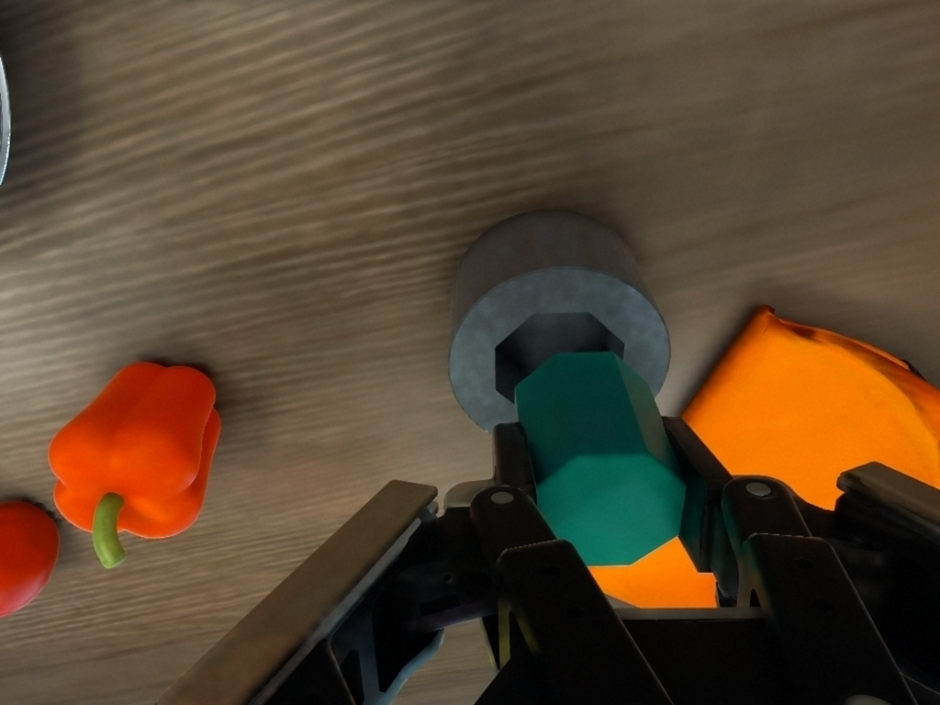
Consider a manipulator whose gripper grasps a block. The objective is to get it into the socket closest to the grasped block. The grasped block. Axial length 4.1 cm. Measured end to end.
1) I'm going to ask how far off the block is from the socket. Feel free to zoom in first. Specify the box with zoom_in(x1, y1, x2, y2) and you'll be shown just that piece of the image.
zoom_in(430, 230, 730, 530)
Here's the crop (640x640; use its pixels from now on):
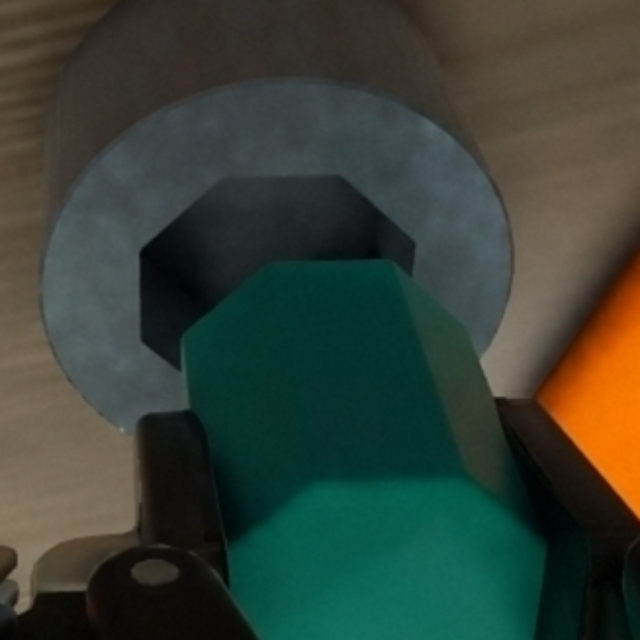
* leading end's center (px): [319, 375]
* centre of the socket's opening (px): [275, 293]
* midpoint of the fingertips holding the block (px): [336, 478]
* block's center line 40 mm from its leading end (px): [374, 603]
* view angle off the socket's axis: 36°
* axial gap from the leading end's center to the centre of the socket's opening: 13.7 mm
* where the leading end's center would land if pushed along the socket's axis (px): [306, 314]
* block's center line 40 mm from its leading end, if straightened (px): [371, 608]
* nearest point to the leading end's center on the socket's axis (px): [286, 354]
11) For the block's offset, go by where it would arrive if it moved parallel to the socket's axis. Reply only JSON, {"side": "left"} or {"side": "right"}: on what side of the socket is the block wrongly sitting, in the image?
{"side": "right"}
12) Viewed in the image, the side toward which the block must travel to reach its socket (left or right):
Left
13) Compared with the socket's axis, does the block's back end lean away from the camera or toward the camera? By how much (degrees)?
toward, 1°
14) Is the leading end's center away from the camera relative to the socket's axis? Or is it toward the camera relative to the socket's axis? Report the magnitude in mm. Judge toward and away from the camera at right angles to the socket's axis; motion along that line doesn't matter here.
away, 4.6 mm
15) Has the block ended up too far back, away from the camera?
Yes
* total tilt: 1°
